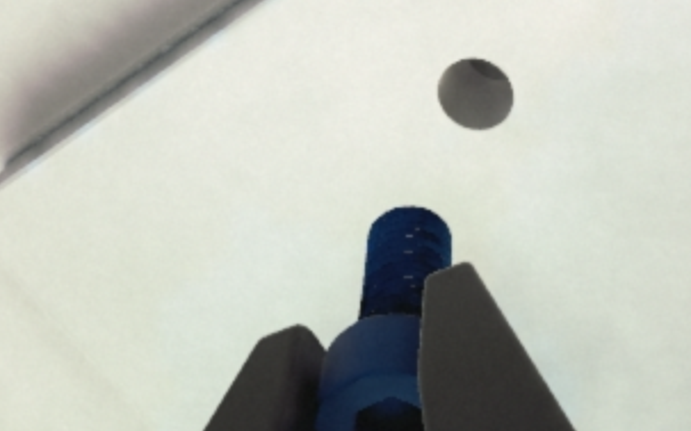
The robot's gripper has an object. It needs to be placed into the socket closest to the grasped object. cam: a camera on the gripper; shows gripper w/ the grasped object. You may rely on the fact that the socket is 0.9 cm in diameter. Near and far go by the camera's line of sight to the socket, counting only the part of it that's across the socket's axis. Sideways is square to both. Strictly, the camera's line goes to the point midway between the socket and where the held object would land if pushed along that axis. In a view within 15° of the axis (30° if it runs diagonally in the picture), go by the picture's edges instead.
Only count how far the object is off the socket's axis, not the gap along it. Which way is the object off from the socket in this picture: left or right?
right
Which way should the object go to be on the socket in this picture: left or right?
left
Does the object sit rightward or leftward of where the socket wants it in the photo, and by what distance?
Rightward, 1 mm
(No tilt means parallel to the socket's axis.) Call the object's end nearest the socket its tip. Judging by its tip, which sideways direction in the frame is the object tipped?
Left
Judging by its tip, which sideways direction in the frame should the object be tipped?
Right
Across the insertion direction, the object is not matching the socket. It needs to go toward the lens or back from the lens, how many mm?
Back from the lens, 2 mm.
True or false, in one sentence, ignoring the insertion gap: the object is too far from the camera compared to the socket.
False, it is not too far from the camera.
